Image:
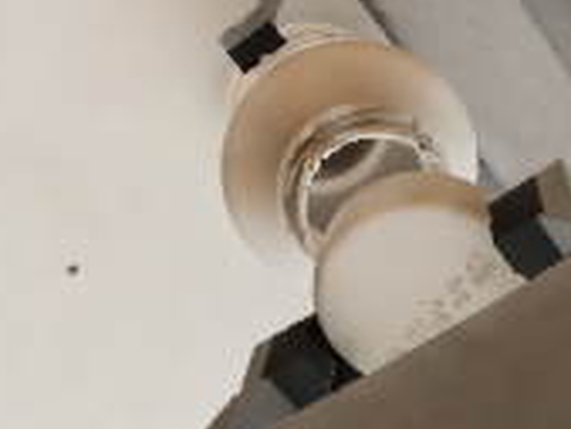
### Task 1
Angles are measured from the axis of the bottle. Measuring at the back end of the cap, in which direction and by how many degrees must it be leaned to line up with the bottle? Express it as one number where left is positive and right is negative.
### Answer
-15.1°
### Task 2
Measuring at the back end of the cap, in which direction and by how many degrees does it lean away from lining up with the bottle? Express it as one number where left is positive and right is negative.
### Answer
+15.1°
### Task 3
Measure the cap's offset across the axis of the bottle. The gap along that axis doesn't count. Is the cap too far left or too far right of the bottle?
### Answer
right
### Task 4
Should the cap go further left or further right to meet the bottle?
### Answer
left
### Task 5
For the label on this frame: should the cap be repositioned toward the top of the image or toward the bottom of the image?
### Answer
Top
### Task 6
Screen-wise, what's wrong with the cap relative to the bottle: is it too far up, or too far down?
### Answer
It's too far down on the screen.
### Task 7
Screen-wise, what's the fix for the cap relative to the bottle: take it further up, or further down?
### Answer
Take it further up on the screen.
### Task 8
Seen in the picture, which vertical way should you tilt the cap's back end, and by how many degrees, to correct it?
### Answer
Up, 7.7°
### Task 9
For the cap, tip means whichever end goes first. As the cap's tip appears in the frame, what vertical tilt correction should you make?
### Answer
Tip tilted down
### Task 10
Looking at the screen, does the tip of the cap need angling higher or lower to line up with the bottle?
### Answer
Lower
